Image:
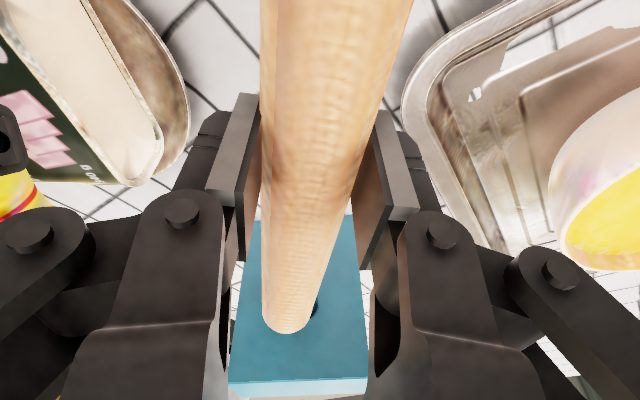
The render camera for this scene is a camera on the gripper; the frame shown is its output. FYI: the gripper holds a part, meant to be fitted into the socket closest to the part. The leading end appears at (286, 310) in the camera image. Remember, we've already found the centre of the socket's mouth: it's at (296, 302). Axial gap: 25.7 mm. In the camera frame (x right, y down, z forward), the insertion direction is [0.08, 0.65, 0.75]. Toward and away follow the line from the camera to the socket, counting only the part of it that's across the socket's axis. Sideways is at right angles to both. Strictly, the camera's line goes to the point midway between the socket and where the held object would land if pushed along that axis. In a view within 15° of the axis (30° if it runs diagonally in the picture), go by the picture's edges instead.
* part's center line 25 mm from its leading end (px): (290, 291)
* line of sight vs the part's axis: 21 degrees
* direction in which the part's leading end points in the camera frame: [-0.14, 0.63, 0.77]
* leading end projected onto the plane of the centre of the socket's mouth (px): (293, 328)
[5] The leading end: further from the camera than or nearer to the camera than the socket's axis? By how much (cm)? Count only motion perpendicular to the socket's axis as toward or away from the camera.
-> nearer, 1.40 cm
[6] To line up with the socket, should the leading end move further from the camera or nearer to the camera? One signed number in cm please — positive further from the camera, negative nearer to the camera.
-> 1.40
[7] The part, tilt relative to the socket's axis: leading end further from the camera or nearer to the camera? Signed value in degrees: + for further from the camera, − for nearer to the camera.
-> 6
